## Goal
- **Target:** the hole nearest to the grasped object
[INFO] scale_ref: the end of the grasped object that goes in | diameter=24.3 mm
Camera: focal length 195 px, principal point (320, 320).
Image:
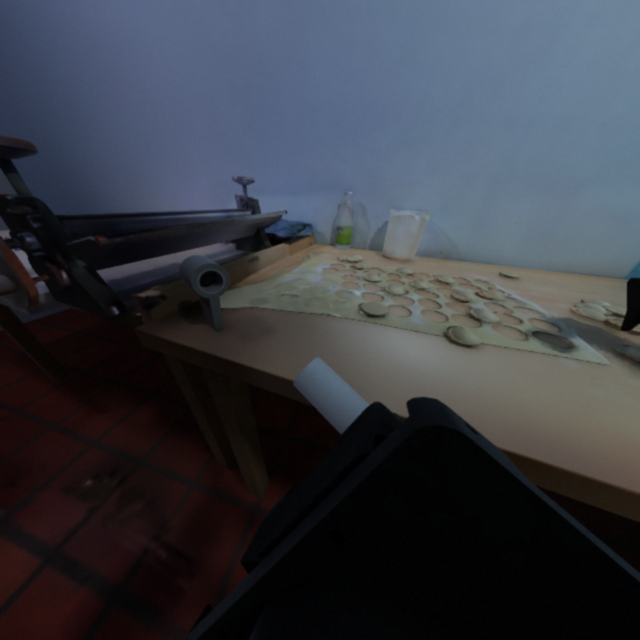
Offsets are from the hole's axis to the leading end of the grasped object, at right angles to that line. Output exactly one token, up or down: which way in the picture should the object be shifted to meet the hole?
up

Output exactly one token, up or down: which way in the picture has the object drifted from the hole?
down

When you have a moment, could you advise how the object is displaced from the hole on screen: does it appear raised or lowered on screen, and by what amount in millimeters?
Lowered, 2.4 mm

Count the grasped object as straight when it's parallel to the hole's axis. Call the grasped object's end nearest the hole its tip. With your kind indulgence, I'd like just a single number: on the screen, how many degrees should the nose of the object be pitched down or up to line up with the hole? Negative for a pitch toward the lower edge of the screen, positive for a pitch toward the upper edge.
-21°

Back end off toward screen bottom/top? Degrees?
Toward screen bottom, 21°

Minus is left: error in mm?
-9.2 mm

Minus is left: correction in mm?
9.2 mm

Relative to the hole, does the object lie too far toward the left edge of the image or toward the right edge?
It lies too far toward the left edge.

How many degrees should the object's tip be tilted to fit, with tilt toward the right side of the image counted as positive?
6°
